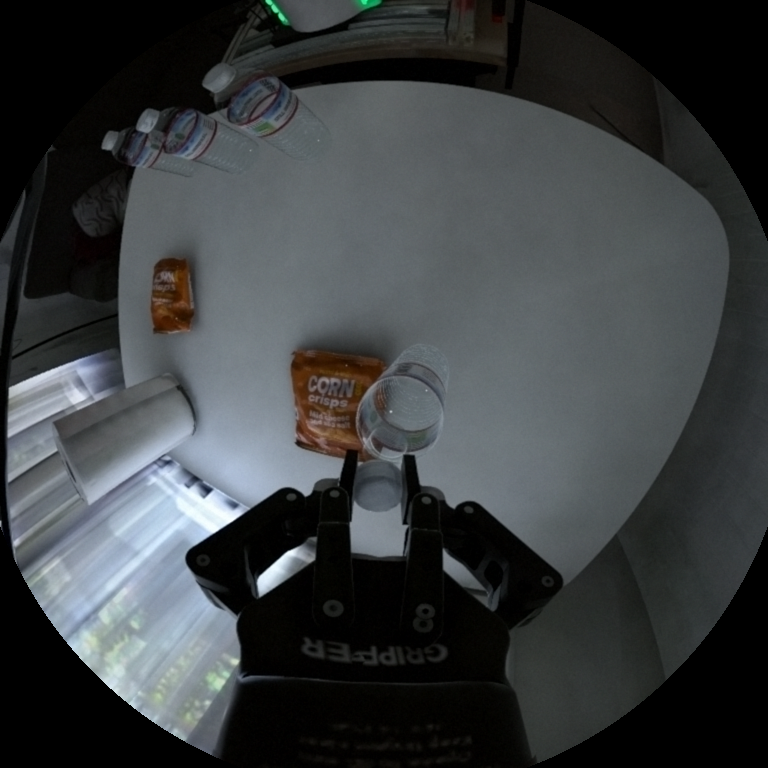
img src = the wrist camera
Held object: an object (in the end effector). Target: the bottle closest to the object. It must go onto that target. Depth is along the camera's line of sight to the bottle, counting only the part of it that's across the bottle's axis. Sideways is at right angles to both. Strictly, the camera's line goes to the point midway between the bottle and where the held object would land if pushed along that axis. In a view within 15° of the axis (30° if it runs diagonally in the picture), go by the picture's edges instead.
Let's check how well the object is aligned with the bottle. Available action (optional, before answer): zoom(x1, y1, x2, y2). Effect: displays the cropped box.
zoom(300, 380, 430, 510)
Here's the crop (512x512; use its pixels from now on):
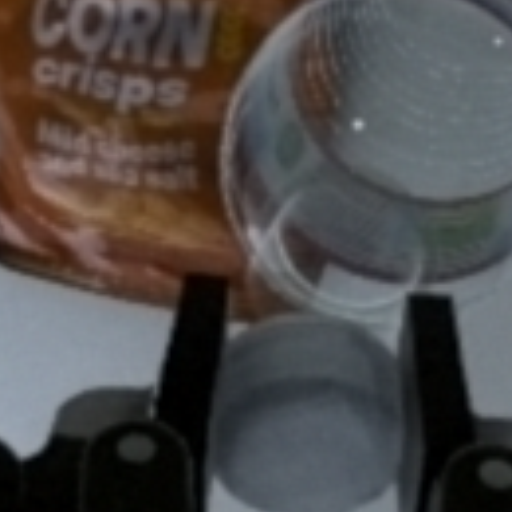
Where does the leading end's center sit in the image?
(306,390)
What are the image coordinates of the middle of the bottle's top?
(346,250)
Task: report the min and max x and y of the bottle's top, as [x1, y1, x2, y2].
[257, 167, 438, 327]
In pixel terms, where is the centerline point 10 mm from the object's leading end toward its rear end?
(306,434)
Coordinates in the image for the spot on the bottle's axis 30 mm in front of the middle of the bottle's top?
(294,358)
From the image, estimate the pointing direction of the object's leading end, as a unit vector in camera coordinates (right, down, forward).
[-0.02, -0.33, 0.94]
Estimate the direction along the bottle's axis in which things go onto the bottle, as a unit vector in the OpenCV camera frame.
[0.25, -0.31, 0.92]
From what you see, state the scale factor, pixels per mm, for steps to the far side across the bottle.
5.2
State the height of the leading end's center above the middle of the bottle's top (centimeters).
2.3 cm
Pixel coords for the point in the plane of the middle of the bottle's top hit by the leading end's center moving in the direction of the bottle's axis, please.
(344,306)
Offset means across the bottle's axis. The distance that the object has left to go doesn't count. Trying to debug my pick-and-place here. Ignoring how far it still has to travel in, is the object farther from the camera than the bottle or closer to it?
Farther
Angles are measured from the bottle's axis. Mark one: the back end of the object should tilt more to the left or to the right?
left
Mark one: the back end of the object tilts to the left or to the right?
right
